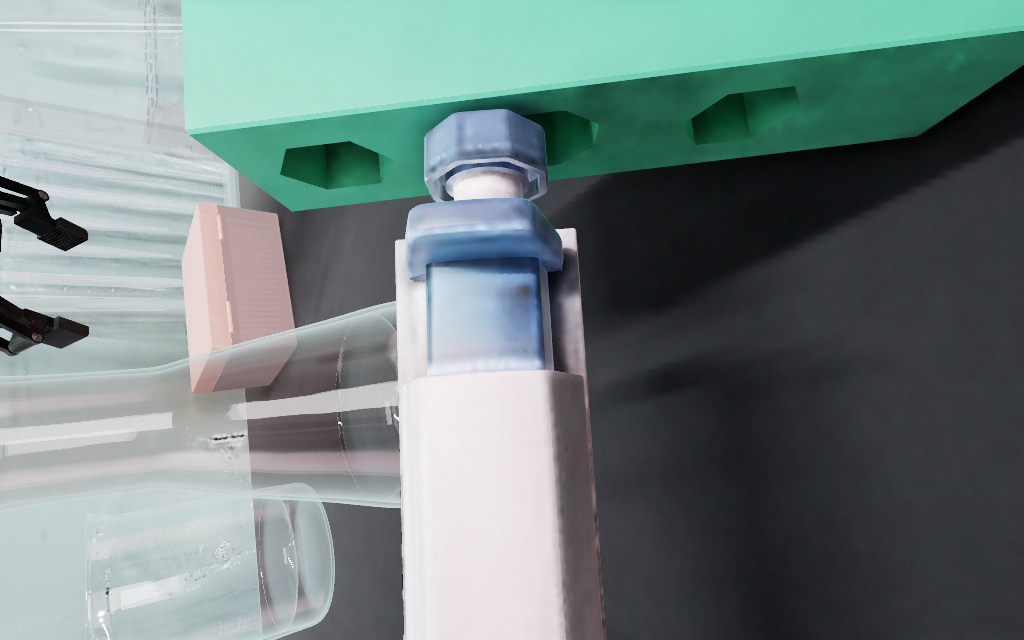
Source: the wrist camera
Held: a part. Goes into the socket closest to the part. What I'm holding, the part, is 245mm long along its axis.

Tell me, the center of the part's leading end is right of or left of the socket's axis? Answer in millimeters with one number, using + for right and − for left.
-7.8
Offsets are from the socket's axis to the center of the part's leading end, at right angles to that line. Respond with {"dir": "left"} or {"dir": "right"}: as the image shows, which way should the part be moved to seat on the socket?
{"dir": "right"}
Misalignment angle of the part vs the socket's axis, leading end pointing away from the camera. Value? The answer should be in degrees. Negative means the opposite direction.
4
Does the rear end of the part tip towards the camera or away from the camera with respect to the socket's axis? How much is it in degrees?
4 deg towards
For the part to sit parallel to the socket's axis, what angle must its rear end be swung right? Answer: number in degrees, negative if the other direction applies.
3
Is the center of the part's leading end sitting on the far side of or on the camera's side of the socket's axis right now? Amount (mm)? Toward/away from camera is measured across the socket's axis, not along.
5.9 mm to the camera's side
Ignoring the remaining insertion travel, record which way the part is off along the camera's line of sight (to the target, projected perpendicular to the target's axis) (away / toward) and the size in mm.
Toward, 5.9 mm
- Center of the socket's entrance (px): (537, 143)
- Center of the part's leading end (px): (485, 141)
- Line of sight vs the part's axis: 60 deg
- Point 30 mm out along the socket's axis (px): (559, 328)
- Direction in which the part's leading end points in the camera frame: [-0.05, -0.98, 0.21]
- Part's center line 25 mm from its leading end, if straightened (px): (503, 305)
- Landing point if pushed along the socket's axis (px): (484, 132)
